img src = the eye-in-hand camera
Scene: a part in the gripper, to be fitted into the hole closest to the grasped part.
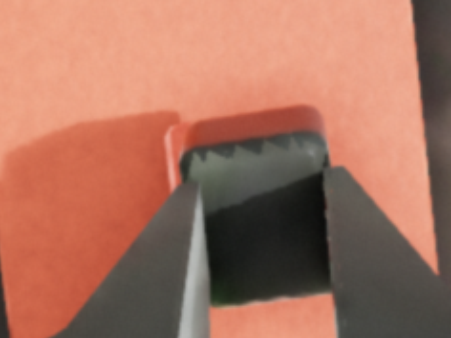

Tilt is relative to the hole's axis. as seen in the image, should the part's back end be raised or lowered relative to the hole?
it should be raised.
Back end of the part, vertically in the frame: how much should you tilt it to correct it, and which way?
12°, up
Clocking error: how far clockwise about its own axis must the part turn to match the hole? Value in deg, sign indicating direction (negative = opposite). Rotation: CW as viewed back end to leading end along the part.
3
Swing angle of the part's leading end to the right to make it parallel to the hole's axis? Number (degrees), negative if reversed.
1
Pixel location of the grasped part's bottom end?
[263, 183]
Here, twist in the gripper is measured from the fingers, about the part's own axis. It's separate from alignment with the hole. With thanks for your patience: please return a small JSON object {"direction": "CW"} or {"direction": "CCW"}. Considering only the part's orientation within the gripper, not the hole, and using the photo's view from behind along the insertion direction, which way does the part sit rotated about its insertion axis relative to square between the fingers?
{"direction": "CCW"}
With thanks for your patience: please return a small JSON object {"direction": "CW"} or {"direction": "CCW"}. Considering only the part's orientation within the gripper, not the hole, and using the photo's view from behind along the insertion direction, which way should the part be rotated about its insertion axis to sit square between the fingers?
{"direction": "CW"}
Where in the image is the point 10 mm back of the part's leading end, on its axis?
[263, 223]
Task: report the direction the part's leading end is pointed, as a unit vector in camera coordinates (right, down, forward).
[0.04, -0.31, 0.95]
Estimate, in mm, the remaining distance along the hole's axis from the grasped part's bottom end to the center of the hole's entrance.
Can't tell exactly from nearly end-on: roughly 9 to 24 mm. A look from the side would settle it.
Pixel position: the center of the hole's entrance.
[242, 196]
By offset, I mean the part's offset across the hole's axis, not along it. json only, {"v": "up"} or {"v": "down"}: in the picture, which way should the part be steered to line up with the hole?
{"v": "down"}
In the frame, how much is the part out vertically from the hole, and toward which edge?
3.2 mm, toward the top edge
